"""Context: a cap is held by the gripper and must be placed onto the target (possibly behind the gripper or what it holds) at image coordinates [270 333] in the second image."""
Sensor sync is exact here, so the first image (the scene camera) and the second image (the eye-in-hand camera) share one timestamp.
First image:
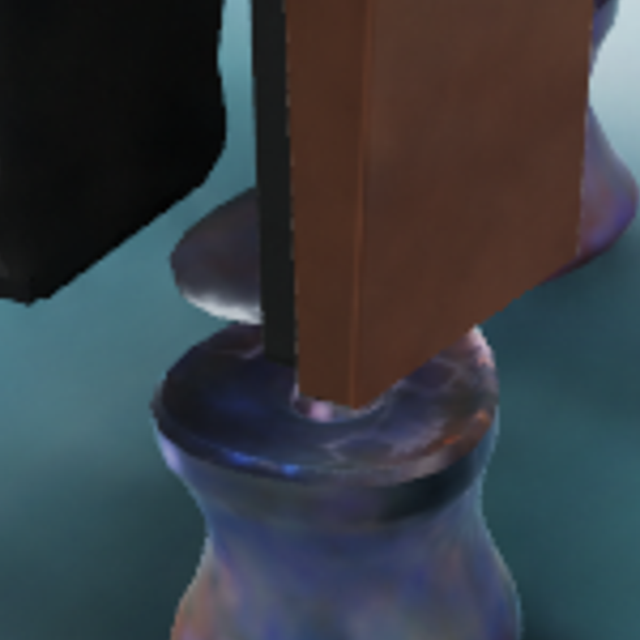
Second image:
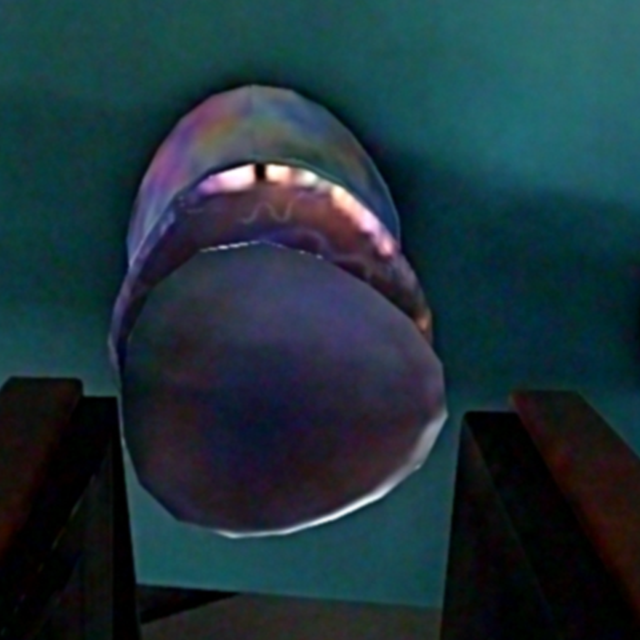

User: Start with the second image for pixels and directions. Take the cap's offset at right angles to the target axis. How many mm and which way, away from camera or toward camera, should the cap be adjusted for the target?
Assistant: 0.7 mm away from the camera.

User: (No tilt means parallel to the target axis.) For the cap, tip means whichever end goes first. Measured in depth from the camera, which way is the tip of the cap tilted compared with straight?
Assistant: Away from the camera

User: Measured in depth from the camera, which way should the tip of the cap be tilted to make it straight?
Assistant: Toward the camera
